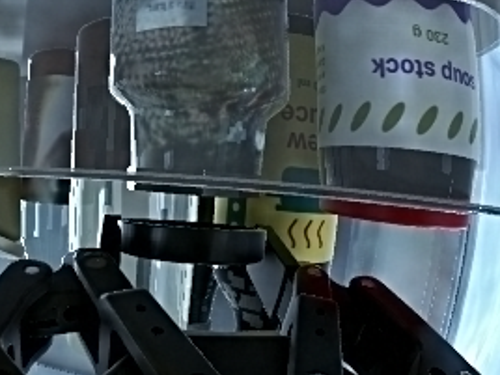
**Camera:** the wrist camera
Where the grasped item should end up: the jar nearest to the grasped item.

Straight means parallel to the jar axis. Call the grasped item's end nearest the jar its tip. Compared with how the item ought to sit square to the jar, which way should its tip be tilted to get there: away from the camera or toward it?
Toward it
